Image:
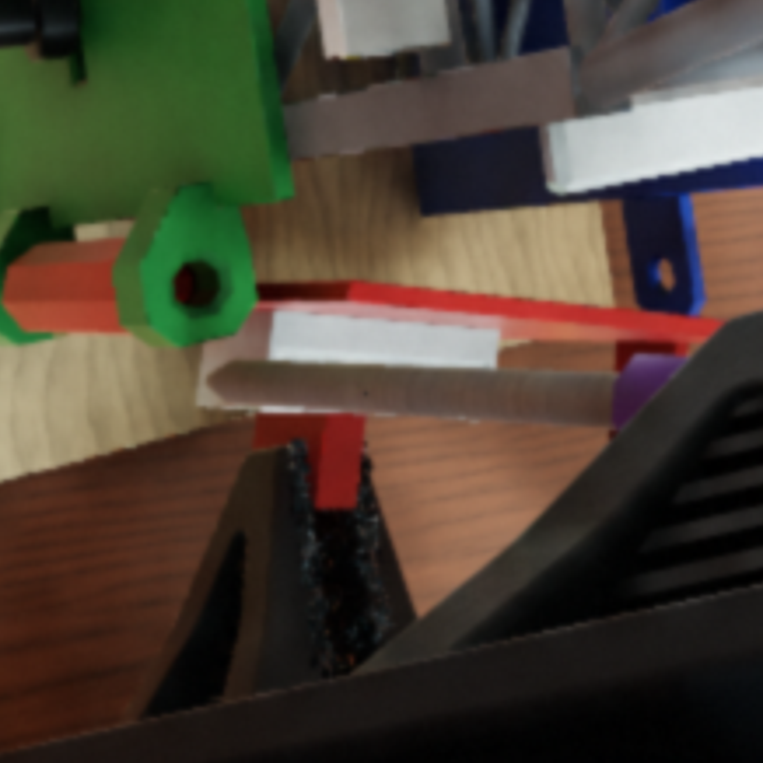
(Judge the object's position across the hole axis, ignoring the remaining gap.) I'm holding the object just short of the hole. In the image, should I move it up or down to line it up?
up

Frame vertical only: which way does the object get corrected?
Toward the top

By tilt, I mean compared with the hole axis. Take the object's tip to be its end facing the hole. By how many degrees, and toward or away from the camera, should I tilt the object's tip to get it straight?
9 degrees, away from the camera.

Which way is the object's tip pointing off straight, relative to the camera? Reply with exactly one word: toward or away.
toward

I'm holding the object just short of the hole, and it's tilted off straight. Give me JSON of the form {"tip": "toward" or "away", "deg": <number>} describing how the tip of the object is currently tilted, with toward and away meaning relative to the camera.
{"tip": "toward", "deg": 9}
